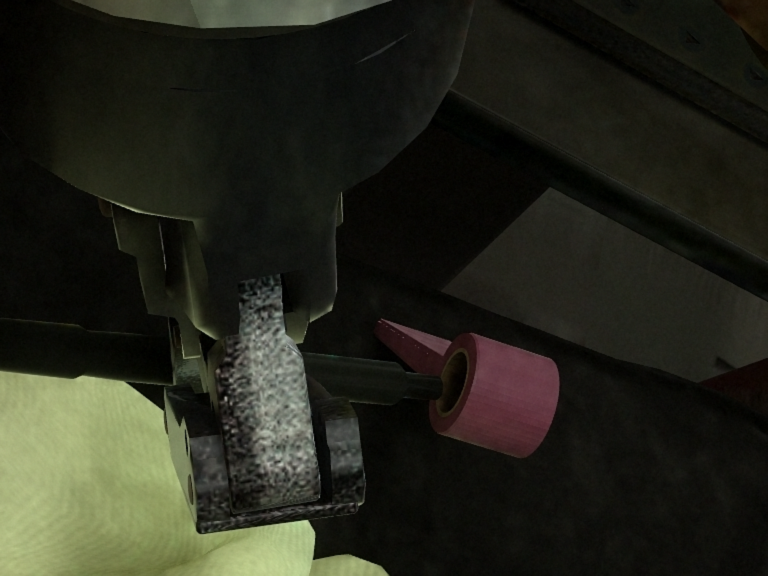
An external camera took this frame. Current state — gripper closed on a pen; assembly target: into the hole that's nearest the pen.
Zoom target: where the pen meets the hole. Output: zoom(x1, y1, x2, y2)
zoom(310, 300, 480, 470)
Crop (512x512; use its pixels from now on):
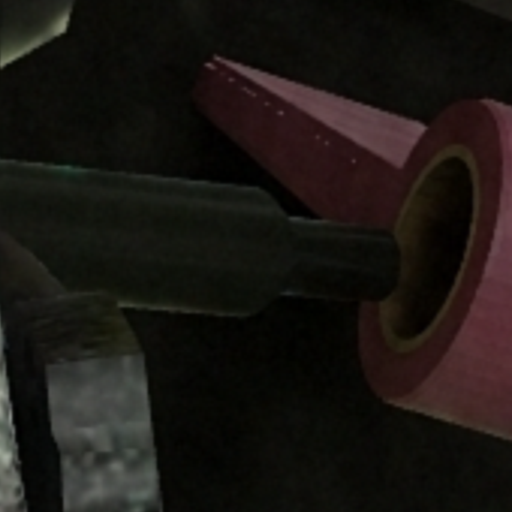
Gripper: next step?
Tilt the pen's rear end 9° up in the image and 19° away from the camera, pivoting on its leading end. Shift the pen 2.5 mm up in the image and 3.2 mm towards the camera. Then slide it straight in.
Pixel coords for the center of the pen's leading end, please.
x=376, y=264
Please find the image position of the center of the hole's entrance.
x=429, y=248
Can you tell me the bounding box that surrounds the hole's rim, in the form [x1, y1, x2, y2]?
[385, 156, 473, 340]
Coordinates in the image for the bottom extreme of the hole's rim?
x=400, y=340
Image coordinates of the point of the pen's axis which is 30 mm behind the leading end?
x=69, y=233
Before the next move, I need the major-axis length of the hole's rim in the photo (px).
192 px
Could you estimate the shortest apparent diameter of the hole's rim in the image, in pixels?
71 px
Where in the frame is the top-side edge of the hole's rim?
x=457, y=156
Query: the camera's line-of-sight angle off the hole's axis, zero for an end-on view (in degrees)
68°
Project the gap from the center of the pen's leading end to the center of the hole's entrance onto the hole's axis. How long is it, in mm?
2.5 mm
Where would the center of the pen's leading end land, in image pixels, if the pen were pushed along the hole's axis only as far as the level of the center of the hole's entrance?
x=405, y=273
